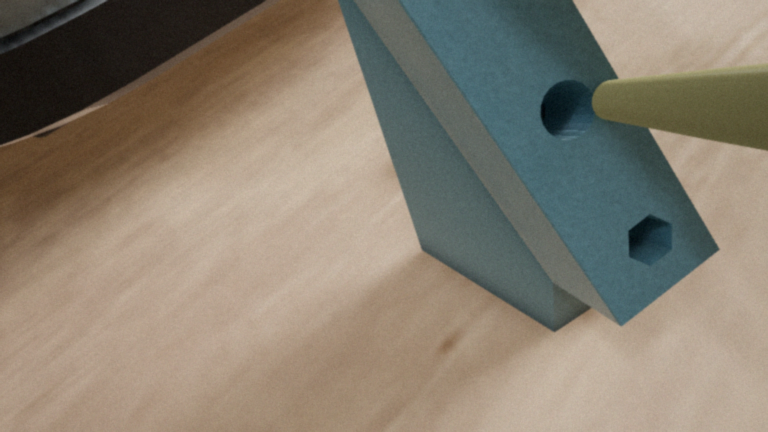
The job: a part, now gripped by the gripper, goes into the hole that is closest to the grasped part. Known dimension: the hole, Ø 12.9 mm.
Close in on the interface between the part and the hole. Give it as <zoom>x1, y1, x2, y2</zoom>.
<zoom>430, 0, 710, 280</zoom>
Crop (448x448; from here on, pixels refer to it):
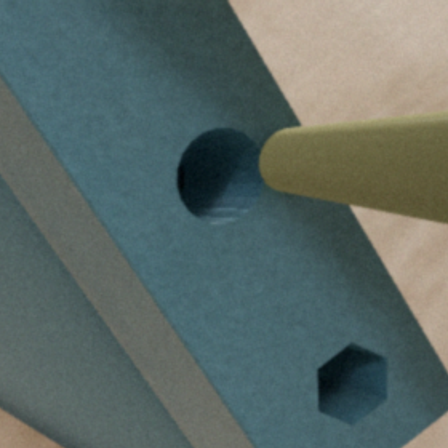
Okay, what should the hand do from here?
Swing the part's tail end 4 degrees toward the top of the picture, pivoting on its leading end. Move the part 1.6 mm toward the bottom of the picture and 9.6 mm nearer to the camera. Then slide it straight in.
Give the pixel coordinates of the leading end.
(287, 159)
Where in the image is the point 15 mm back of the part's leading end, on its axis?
(360, 162)
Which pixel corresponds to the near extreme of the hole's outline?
(176, 179)
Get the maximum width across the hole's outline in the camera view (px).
96
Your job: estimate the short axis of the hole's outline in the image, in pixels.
86
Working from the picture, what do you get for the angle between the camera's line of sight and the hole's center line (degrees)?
28
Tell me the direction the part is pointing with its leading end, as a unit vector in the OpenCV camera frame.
[-0.16, -0.25, 0.96]
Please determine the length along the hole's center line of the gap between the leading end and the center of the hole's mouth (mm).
0.4
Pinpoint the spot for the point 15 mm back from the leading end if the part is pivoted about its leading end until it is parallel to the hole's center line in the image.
(360, 154)
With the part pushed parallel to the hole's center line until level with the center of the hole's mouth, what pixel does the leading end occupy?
(286, 160)
